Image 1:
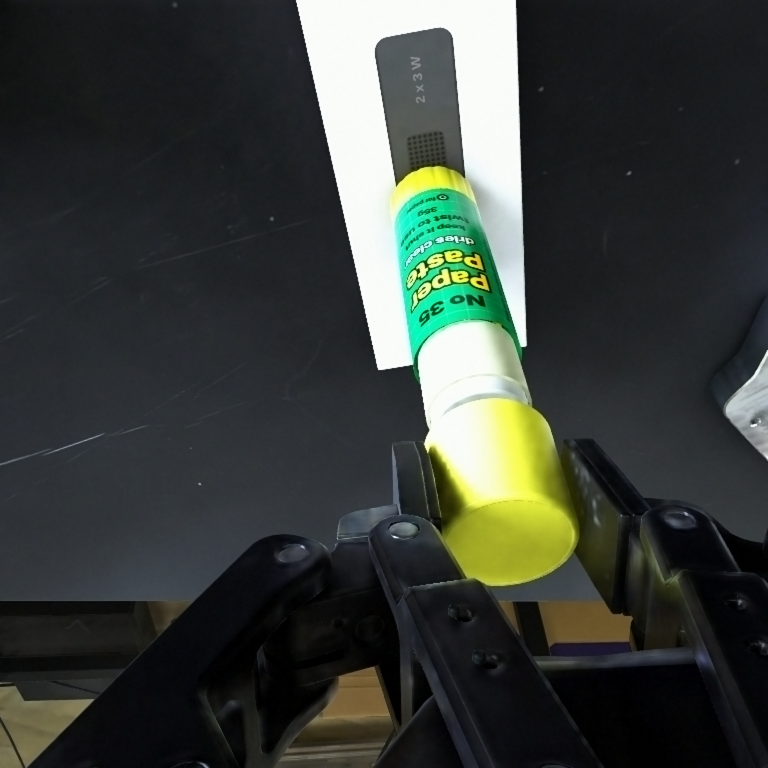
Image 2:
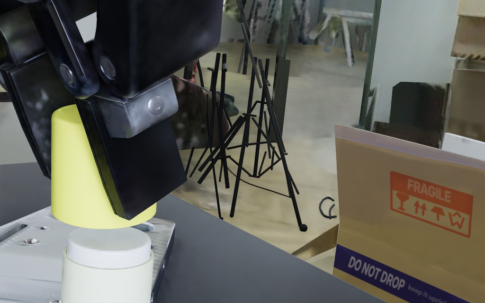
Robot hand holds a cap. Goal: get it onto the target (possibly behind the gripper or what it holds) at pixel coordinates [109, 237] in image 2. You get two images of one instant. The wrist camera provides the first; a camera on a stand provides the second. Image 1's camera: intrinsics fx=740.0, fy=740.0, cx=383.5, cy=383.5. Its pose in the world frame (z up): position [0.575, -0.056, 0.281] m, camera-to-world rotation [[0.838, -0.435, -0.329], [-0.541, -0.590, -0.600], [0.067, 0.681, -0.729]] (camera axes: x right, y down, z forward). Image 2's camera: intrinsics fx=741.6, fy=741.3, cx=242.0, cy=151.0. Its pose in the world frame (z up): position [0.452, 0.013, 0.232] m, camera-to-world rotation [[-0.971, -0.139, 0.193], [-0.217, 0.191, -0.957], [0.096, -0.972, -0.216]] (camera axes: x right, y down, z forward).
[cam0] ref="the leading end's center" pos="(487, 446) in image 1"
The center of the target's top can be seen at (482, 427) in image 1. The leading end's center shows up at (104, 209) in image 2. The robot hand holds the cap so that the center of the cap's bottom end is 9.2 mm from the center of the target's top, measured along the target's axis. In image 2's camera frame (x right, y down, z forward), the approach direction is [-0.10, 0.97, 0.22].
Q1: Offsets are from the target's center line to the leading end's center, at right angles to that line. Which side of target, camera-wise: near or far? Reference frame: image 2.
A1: Near.
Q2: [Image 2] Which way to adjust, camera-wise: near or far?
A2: Far.
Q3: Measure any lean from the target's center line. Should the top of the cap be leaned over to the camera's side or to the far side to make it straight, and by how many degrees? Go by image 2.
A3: To the far side, 3 degrees.
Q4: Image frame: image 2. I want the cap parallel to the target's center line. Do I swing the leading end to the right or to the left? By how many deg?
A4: 2 degrees left
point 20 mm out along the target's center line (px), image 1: (496, 490)
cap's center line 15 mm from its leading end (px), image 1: (497, 493)
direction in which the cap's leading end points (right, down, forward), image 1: [-0.04, -0.63, 0.77]
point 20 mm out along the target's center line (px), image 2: (113, 172)
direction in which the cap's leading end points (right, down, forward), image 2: [-0.07, 0.96, 0.28]
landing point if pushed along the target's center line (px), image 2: (102, 239)
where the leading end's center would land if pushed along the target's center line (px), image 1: (481, 418)
